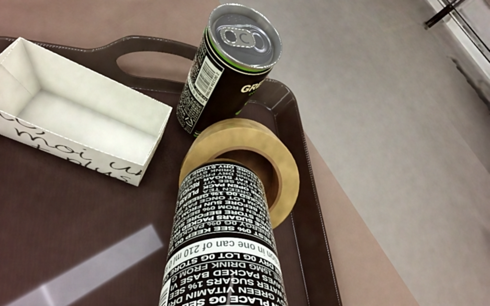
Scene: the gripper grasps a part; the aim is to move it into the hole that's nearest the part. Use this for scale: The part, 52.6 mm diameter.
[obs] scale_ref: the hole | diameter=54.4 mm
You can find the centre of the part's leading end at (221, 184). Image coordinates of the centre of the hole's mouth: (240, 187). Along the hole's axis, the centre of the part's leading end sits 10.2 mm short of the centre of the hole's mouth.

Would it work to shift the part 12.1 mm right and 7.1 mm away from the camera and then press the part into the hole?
No. Tilt the part's back end 19.4° toward the camera, pivoting on its leading end. Then make that move, and push it straight in.
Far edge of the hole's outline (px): (242, 222)
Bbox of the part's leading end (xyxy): [188, 157, 255, 208]
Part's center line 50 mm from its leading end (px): (222, 251)
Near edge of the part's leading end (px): (218, 157)
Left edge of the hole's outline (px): (200, 190)
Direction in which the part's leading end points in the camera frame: [-0.08, -0.57, 0.82]
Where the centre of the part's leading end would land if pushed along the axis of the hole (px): (221, 179)
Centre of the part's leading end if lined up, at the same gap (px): (241, 193)
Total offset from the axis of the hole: 14.0 mm
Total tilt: 19.4°
